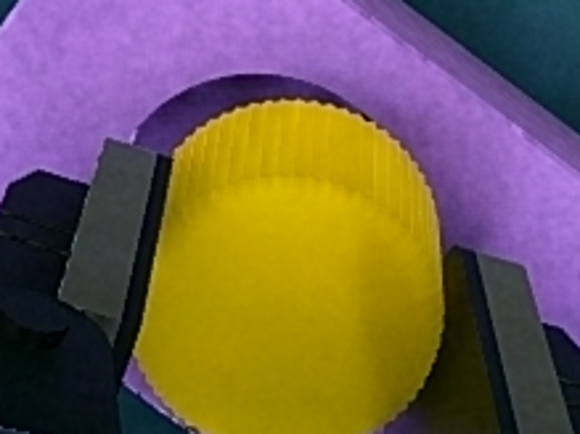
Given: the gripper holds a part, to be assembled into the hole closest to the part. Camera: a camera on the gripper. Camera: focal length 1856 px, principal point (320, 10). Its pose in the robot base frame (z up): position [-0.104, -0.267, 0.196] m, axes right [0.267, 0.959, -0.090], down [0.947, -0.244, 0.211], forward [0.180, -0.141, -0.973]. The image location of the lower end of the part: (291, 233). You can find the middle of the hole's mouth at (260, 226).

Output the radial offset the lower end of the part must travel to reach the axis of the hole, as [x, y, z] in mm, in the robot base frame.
[-0.5, -3.5, 0.0]

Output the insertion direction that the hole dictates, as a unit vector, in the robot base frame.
[0.00, 0.00, -1.00]

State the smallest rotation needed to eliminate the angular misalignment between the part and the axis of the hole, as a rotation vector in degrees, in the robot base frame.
[2, -9, 0]

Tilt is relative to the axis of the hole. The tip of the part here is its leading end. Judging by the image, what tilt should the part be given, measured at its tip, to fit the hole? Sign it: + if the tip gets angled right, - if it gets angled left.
6°

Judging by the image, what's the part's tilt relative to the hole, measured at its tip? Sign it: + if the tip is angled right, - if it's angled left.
-6°

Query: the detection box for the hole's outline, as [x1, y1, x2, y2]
[104, 73, 418, 374]

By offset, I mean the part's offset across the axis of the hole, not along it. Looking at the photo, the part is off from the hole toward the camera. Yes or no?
Yes

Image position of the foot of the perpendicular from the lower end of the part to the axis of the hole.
(256, 236)

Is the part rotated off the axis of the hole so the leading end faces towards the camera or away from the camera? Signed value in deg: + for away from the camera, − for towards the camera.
-6

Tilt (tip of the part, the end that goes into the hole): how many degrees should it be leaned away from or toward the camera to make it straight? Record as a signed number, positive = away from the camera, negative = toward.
6°

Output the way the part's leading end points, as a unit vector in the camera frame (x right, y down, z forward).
[0.02, -0.34, 0.94]

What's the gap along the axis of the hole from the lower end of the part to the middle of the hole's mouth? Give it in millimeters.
3.1 mm

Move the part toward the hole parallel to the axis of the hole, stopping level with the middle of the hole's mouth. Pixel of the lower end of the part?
(294, 223)
